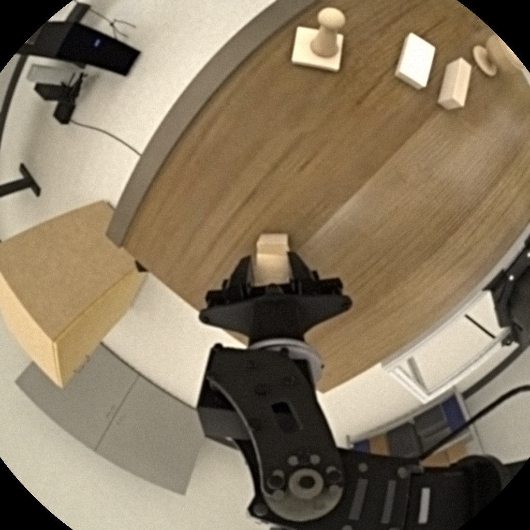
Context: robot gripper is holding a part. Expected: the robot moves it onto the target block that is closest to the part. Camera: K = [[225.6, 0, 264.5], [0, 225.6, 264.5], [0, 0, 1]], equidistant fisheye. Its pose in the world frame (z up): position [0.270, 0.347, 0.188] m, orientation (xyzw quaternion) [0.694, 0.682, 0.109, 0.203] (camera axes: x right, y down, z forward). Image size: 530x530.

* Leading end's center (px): [271, 257]
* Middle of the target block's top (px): [272, 256]
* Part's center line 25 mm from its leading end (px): [272, 269]
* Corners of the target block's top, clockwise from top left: [256, 242], [286, 242], [286, 269], [258, 269]
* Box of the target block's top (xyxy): [256, 242, 286, 269]
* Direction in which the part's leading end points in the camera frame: [0.00, -0.42, 0.91]
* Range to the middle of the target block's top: 21.9 cm
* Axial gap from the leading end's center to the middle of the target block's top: 4.0 mm
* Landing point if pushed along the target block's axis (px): [271, 256]

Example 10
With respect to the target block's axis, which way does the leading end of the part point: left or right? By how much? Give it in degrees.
Left, 7°

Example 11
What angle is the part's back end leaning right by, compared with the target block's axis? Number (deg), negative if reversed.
7

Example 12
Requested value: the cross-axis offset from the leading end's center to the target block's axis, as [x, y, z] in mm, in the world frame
[0.3, 0.2, 0.0]

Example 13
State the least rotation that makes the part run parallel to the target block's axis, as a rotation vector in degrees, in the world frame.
[8, 1, 0]

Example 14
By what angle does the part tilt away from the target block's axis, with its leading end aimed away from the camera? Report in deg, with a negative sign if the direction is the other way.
3

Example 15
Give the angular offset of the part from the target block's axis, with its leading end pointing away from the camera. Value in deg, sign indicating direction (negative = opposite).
3

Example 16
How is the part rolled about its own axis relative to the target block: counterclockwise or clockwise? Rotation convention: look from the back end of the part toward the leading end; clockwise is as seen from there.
Clockwise

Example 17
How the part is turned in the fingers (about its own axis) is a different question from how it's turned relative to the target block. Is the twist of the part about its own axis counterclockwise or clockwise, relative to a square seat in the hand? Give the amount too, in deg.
Clockwise, 12°

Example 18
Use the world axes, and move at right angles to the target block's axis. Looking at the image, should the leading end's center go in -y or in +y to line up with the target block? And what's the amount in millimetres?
+y, 0.2 mm

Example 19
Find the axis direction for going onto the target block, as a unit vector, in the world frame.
[0.00, 0.00, -1.00]
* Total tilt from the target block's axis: 8°
